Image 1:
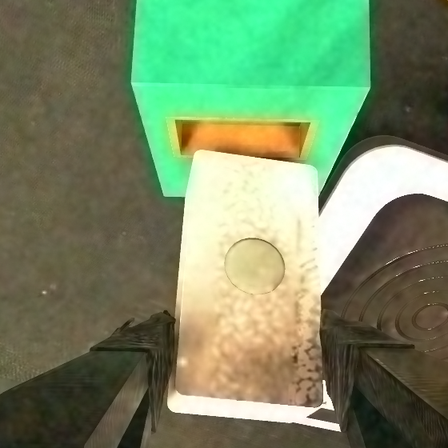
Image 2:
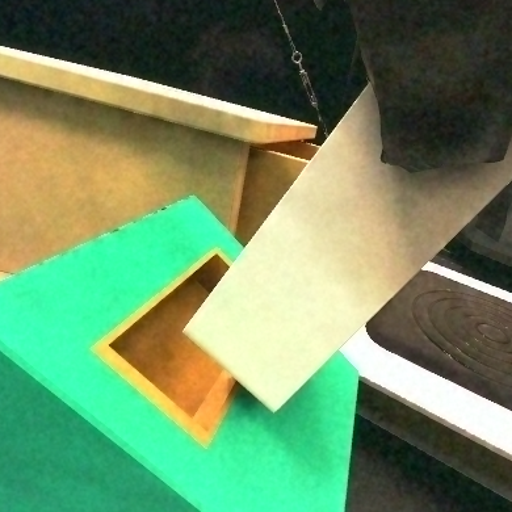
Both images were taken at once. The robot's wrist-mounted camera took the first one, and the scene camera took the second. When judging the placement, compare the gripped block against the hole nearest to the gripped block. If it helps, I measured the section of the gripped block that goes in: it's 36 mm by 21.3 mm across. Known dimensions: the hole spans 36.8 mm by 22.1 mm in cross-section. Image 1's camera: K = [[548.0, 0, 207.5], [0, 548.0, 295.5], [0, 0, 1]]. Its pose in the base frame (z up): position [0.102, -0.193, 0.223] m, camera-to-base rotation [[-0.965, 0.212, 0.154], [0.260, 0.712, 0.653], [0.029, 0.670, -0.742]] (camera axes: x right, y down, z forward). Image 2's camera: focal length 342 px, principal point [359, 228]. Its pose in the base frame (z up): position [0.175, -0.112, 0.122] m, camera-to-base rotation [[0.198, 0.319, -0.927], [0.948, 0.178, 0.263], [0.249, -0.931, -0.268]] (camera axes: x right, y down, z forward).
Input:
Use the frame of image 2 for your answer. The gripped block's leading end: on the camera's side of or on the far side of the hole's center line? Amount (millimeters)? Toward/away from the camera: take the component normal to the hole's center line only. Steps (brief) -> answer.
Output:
Image 2: leading end at [270, 325], hole at [213, 324]
Image 1: leading end at [248, 178], hole at [241, 139]
Let g be the gap along the axis, d the offset away from image 2's camera, and s the offset downward in image 2
s ≈ 7.6 mm
In image 2 it looks 9.0 mm out along the axis: 0.74 g + 0.67 d - 0.04 s = 9.0
In image 1 it looks 2.7 mm across the axis (right is positive): 0.96 d - 0.27 s = 2.7
Solving: g = 8.1 mm, d = 5.0 mm
Answer: 5.0 mm to the far side
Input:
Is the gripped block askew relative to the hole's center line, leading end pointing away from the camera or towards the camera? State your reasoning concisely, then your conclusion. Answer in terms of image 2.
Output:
If it were straight, the gripped block would be seen about 54° from end-on
It's seen about 50° from end-on
Its back end leans 54 - 50 = 4° towards the camera, so its leading end points away from the camera
Answer: away
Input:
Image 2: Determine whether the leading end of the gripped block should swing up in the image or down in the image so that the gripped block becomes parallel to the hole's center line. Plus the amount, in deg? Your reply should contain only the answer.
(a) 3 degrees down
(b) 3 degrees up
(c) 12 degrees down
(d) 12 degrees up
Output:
d
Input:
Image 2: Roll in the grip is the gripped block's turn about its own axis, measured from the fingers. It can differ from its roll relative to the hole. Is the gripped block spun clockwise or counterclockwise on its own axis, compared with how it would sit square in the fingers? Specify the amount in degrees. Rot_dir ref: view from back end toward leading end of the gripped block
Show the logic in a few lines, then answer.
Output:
Across its leading end, its midline runs from [235, 294] to [306, 357]
Square in the fingers, that would run from [231, 297] to [308, 353]
So it's rolled about 9° clockwise
Answer: 9 degrees clockwise
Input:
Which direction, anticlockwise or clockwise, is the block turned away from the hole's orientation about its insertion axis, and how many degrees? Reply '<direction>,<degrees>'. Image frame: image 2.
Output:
clockwise,10
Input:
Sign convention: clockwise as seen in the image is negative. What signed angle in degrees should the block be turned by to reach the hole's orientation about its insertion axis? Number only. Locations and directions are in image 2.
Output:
10
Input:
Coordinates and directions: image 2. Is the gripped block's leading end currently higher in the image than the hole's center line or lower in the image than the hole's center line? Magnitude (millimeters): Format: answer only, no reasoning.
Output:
7.6 mm lower
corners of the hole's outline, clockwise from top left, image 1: [174, 119], [310, 122], [299, 157], [180, 155]
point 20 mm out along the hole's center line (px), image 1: [239, 205]
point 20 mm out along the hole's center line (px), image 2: [279, 275]
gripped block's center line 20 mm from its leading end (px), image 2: [323, 265]
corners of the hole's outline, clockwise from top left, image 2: [107, 345], [216, 253], [273, 312], [207, 432]
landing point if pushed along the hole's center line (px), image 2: [245, 343]
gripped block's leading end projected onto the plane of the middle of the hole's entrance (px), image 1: [249, 153]
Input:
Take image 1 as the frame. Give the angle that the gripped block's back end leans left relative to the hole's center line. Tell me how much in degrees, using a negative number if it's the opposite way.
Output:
+1
